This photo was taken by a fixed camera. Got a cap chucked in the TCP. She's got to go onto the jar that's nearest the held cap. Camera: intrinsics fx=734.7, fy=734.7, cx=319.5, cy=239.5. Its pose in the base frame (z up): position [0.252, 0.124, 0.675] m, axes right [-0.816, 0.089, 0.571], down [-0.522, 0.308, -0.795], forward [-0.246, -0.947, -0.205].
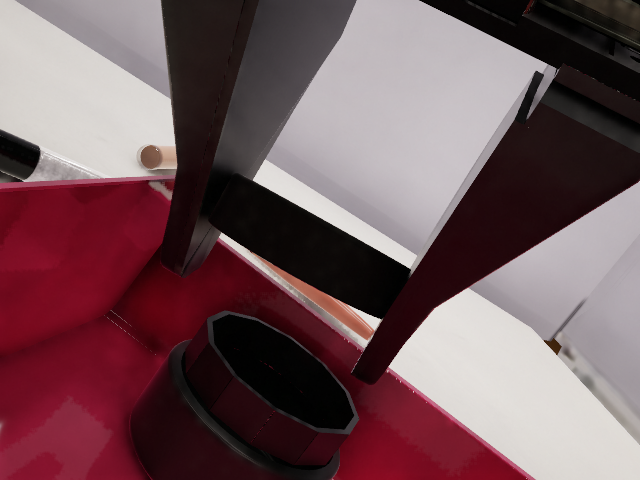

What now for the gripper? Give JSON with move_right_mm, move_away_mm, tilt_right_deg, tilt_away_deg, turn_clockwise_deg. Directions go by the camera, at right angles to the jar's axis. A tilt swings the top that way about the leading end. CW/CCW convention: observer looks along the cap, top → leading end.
{"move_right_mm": 10.8, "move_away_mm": -8.2, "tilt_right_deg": 7, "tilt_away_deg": -11, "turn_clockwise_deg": 0}
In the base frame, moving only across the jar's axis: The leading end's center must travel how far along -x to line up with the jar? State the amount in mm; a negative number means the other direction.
8
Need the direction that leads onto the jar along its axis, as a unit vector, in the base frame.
[0.00, 0.00, -1.00]
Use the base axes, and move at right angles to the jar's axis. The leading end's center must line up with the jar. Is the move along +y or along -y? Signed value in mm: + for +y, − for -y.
11
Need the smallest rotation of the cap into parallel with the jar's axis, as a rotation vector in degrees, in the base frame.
[-12, -4, 0]
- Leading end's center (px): (297, 270)
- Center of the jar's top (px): (284, 369)
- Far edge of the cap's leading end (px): (305, 268)
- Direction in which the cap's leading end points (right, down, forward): [-0.49, 0.87, 0.02]
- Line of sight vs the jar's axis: 69 degrees
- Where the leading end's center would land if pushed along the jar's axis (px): (254, 331)
